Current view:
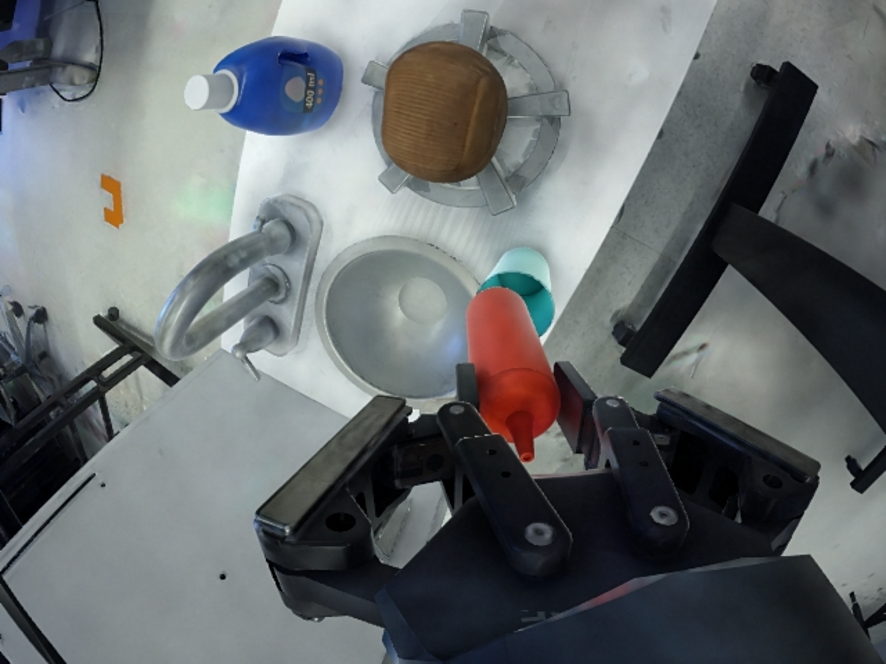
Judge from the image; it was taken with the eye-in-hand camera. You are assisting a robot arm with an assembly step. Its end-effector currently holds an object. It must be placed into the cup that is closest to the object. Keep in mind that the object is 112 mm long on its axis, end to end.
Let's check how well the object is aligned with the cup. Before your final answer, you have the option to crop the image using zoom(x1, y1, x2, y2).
zoom(420, 180, 690, 450)
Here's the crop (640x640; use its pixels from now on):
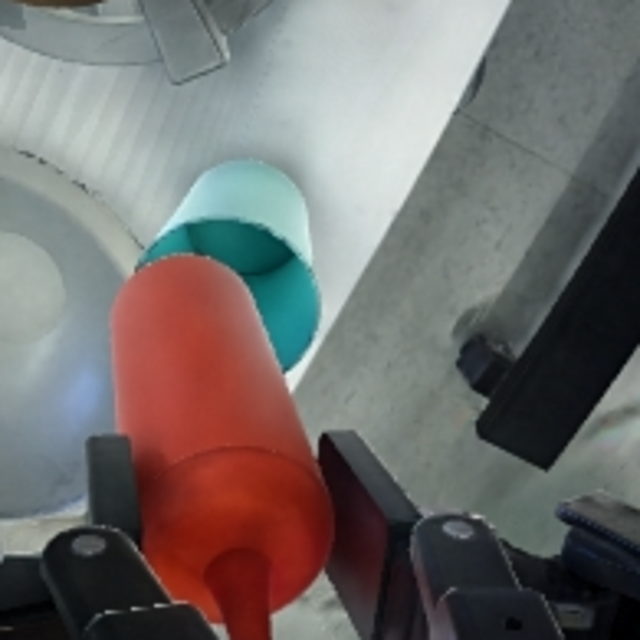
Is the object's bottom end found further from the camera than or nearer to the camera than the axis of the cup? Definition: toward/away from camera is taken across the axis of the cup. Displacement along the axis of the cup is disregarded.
nearer
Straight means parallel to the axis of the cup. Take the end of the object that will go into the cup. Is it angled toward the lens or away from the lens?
Away from the lens
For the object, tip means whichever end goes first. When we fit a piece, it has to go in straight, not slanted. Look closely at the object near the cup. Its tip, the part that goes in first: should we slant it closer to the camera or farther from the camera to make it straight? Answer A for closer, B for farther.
A
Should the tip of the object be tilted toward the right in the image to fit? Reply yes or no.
yes
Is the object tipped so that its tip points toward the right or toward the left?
Its tip points toward the left.
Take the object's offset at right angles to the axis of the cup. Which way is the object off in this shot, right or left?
It's off to the left.
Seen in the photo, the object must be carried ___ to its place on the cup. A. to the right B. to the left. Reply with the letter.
A
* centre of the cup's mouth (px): [224, 307]
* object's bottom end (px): [182, 319]
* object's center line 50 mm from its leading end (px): [207, 430]
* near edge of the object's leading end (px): [200, 253]
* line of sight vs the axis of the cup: 25°
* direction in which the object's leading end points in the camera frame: [0.02, -0.46, 0.89]
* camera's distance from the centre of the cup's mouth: 25.3 cm
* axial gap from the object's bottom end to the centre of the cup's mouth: 18.5 mm
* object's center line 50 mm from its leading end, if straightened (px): [145, 430]
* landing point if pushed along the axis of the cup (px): [193, 288]
